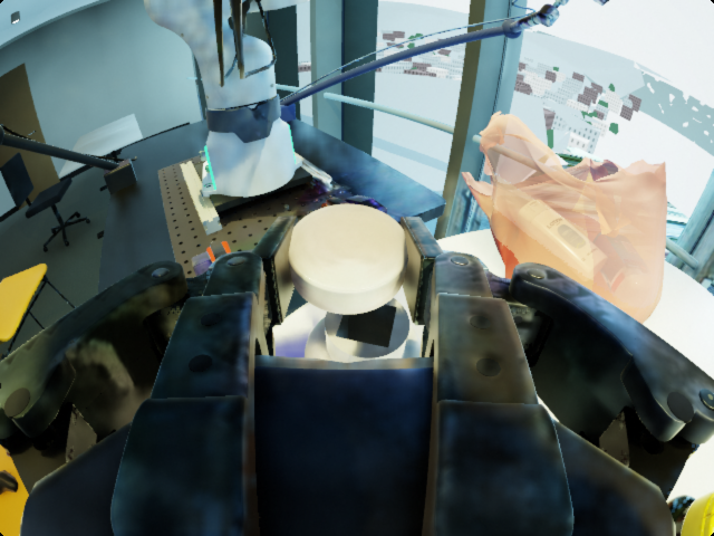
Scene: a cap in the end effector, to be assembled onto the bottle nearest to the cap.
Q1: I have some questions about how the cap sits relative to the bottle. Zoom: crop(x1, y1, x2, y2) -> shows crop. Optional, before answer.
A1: crop(250, 180, 460, 390)
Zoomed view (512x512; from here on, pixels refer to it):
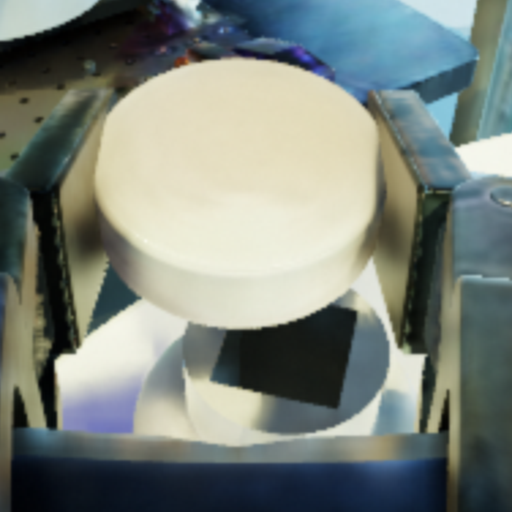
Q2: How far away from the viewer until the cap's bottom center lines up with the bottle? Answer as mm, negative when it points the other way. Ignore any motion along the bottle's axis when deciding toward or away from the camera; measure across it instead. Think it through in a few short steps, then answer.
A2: Bottom at (239, 210), bottle at (287, 344)
Gap along the axis ≈ 27.5 mm
Pushed straight on, it lands at (237, 330)
Its miss has a component of 12.3 px away from the viewer
Scale that way ≈ 4.72 px/mm
Offset = 12.3 / 4.72 = 2.6 mm
Answer: -2.6
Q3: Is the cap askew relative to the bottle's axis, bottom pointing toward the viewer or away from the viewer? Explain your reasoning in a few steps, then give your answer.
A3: If it were straight, the cap would be seen about 47° from end-on
It's seen about 40° from end-on
Its back end leans 47 - 40 = 7° toward the viewer, so its bottom points away from the viewer
Answer: away
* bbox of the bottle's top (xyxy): [182, 268, 389, 435]
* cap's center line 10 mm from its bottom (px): (239, 161)
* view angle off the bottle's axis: 37°
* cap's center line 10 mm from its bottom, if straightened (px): (239, 155)
